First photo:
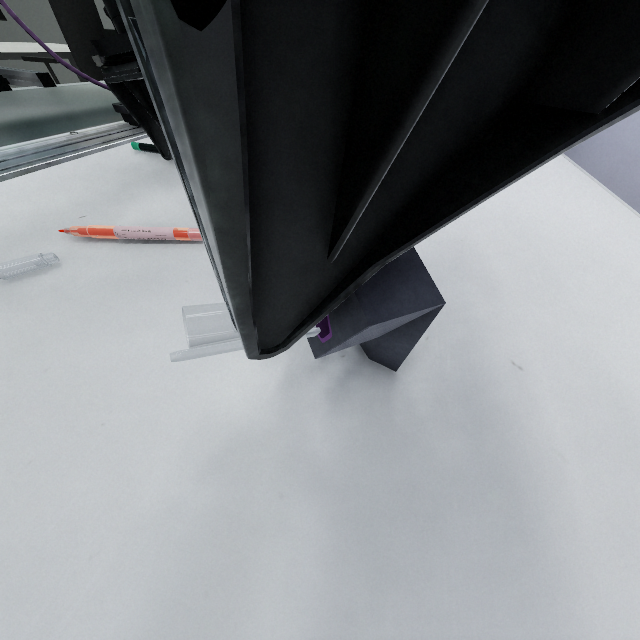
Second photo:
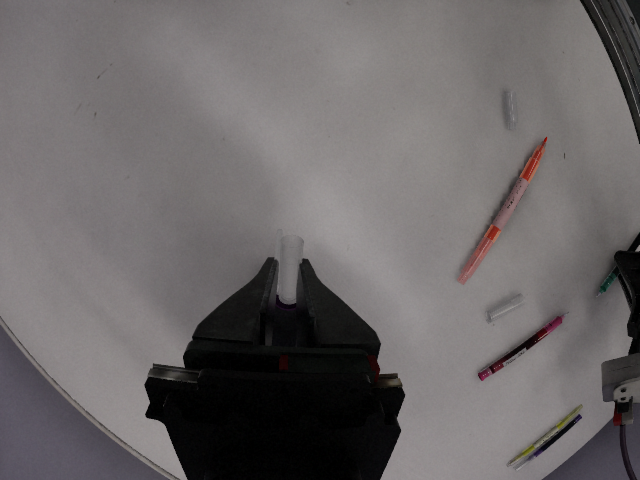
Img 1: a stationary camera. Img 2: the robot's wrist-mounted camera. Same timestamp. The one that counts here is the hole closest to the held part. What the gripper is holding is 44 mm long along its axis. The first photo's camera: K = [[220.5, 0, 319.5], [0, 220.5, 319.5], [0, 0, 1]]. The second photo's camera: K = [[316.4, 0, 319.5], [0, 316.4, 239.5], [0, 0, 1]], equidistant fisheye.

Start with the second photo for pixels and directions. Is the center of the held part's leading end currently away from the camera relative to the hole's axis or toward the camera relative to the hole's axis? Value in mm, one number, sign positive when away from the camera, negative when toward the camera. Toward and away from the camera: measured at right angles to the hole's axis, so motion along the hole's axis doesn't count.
1

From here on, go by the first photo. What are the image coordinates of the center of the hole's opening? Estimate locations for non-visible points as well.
(316, 313)

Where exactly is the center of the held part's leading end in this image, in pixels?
(311, 315)

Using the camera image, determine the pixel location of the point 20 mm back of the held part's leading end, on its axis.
(258, 323)

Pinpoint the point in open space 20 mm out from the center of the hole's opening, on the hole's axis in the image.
(264, 325)

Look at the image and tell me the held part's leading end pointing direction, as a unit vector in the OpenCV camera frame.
[0.81, -0.14, 0.56]

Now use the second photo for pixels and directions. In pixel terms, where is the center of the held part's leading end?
(285, 296)

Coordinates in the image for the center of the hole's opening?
(285, 299)

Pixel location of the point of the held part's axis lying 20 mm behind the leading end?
(287, 270)

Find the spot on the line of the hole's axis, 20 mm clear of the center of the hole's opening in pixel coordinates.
(285, 271)

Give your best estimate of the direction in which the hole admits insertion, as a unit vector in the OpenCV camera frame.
[-0.09, 0.87, 0.49]

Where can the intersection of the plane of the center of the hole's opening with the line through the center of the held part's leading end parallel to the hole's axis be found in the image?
(285, 299)

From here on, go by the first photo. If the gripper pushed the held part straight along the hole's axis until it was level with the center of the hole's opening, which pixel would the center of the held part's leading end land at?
(315, 314)
